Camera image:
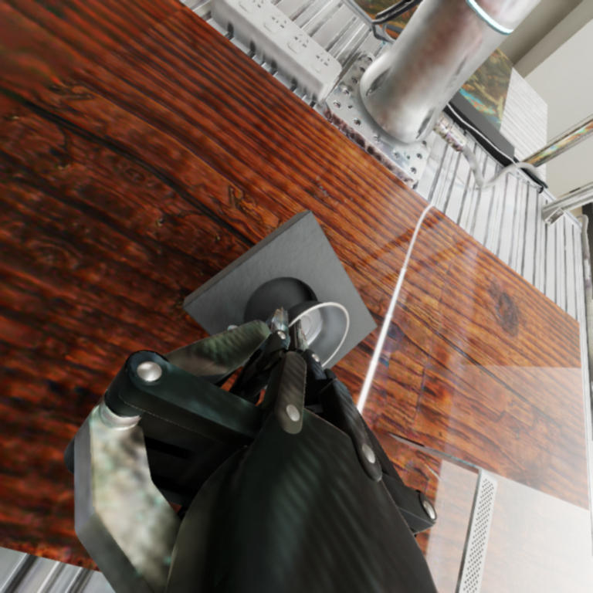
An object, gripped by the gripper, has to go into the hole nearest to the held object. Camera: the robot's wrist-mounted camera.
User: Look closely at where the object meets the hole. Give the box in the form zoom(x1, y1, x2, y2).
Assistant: zoom(200, 220, 370, 390)
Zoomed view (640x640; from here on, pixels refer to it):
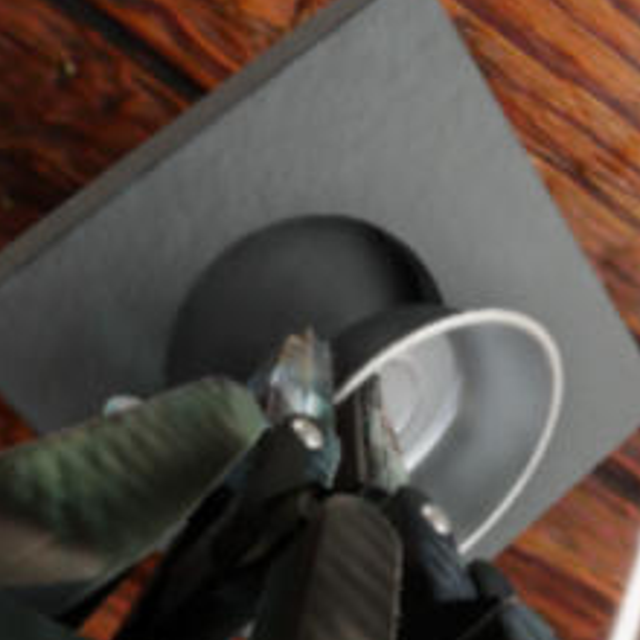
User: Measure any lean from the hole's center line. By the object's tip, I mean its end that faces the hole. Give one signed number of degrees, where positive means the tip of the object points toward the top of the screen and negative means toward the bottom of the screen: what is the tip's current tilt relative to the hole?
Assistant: 18
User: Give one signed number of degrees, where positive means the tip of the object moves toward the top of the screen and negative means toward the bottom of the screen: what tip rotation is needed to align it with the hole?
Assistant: -18
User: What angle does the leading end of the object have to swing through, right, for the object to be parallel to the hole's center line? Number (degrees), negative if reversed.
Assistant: +14
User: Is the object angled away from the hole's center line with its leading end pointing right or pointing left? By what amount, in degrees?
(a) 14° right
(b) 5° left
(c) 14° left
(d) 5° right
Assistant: c
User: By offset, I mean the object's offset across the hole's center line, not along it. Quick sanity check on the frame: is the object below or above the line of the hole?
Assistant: Below
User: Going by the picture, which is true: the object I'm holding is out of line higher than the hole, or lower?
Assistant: lower
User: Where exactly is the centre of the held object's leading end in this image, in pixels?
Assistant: [366, 410]
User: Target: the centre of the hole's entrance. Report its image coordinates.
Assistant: [314, 361]
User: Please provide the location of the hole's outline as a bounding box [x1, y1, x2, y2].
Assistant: [164, 215, 449, 499]
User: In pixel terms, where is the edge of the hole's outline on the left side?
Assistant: [164, 380]
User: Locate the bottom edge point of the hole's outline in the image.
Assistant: [316, 497]
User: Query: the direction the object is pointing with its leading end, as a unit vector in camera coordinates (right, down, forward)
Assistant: [-0.55, -0.49, 0.68]
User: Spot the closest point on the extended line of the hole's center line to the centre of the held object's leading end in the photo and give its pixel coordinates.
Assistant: [332, 379]
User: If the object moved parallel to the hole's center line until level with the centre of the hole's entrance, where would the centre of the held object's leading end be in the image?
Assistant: [347, 391]
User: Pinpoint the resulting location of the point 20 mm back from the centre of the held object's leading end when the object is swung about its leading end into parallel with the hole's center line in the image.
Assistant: [402, 446]
